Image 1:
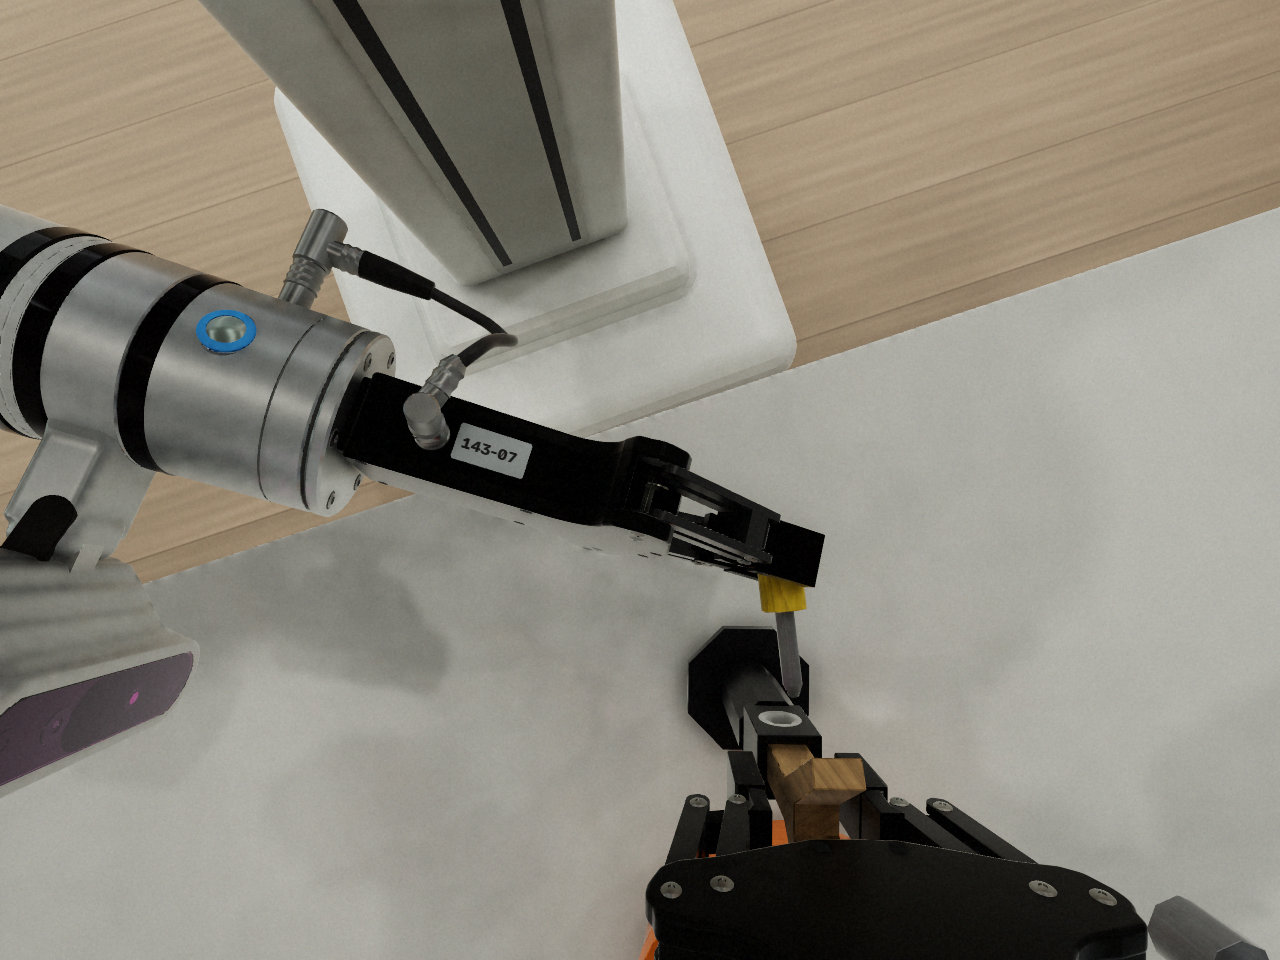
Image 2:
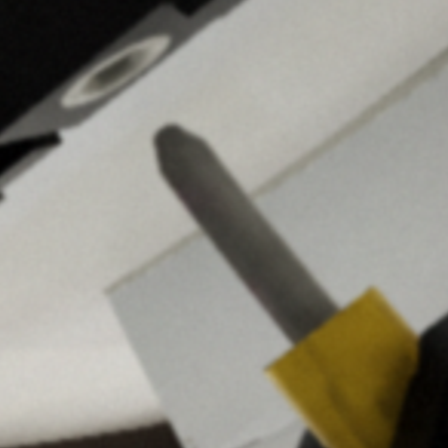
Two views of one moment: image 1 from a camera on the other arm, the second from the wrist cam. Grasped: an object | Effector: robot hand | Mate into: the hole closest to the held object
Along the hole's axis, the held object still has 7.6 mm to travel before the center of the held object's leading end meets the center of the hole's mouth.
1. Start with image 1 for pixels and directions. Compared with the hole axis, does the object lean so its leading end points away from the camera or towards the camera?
Towards
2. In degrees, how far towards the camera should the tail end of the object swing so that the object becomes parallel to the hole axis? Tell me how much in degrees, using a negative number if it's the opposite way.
5
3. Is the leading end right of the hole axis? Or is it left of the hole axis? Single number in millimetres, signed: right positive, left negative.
4.5
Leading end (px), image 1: (794, 696)
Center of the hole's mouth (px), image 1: (779, 718)
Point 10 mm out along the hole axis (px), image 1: (780, 688)
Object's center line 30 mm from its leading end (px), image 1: (783, 604)
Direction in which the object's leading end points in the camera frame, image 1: [0.09, 0.99, -0.14]
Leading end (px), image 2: (162, 130)
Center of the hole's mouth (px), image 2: (116, 71)
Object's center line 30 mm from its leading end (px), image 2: (328, 341)
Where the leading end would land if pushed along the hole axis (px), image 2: (127, 75)
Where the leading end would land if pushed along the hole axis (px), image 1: (793, 720)
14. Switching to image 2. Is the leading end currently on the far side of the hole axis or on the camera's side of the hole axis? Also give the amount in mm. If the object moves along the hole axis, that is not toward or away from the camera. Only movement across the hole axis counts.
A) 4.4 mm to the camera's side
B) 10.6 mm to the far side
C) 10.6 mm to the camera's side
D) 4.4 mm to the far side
D
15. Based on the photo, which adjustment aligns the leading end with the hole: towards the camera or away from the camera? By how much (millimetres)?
Towards, 4.4 mm
